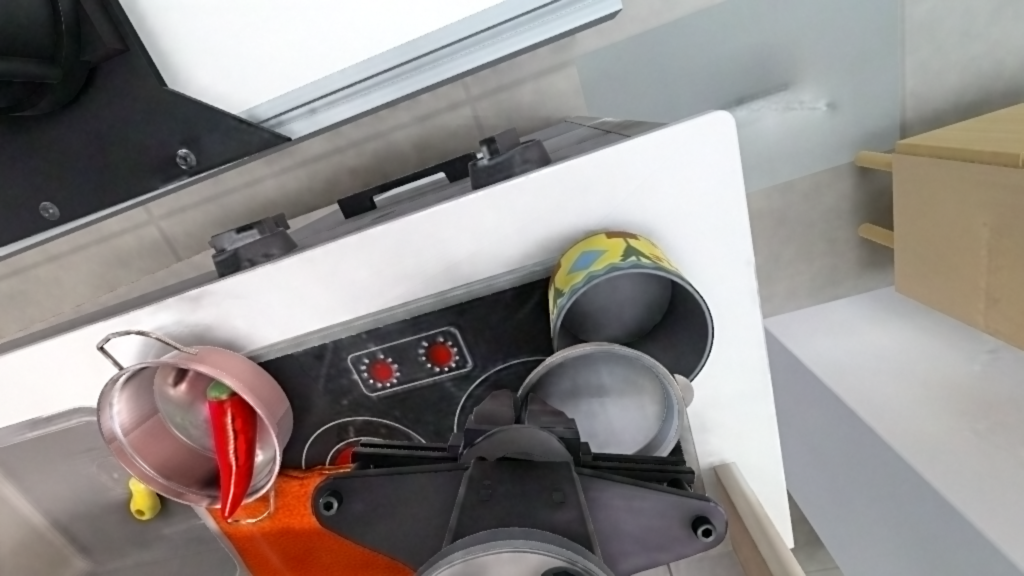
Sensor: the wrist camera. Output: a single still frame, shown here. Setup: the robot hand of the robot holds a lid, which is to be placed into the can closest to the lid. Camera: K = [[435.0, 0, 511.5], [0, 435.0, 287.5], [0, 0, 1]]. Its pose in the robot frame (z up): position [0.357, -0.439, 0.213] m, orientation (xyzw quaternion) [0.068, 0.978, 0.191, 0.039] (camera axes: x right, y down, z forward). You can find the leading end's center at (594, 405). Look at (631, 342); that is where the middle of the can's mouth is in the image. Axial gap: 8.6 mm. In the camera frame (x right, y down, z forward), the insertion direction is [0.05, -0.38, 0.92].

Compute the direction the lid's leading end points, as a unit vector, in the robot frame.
[0.01, 0.00, -1.00]

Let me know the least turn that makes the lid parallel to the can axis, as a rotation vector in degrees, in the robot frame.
[0, 1, 0]

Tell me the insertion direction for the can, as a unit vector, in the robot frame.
[0.00, 0.00, -1.00]

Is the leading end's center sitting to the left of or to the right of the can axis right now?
left

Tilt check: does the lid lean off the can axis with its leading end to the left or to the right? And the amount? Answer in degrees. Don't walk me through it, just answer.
left, 1°

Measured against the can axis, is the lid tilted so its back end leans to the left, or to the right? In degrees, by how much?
right, 1°

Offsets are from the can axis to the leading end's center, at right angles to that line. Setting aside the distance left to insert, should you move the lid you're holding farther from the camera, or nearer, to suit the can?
Nearer

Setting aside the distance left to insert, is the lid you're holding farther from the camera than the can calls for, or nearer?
Farther

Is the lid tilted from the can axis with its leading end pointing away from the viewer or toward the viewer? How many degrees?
0°

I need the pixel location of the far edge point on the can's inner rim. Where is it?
(647, 401)

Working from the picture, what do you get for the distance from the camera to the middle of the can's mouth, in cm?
18.0 cm

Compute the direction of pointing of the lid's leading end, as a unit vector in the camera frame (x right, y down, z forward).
[0.04, -0.37, 0.93]

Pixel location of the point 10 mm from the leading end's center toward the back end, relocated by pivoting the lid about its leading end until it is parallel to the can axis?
(597, 421)

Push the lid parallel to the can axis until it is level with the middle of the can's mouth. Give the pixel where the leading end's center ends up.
(591, 392)

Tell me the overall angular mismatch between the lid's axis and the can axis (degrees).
1°

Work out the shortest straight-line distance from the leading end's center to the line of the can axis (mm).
28 mm
